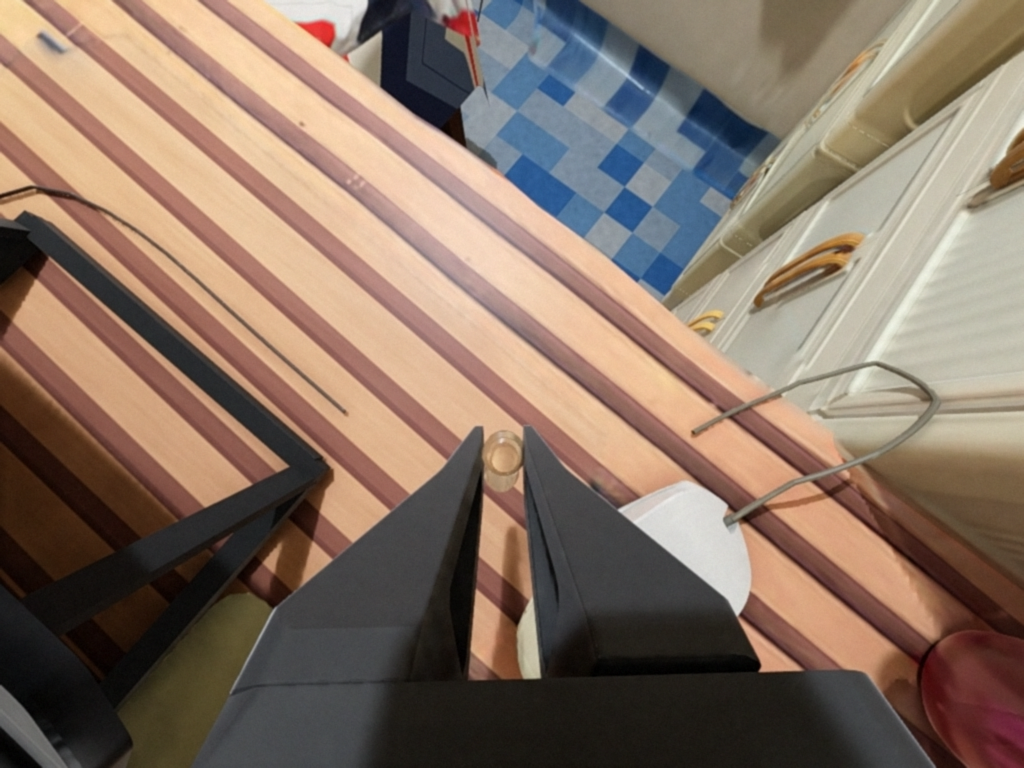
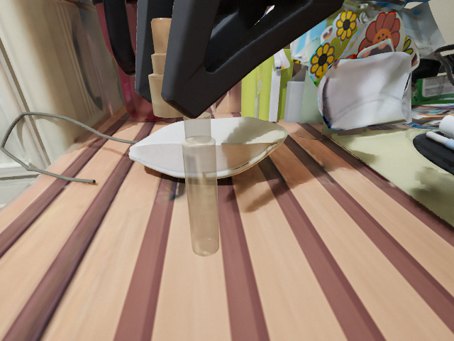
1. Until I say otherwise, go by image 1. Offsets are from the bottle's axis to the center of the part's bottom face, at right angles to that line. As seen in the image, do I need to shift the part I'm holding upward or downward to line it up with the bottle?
downward
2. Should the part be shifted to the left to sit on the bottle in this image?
Yes
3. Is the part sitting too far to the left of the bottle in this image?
No
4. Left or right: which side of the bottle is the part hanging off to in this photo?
right
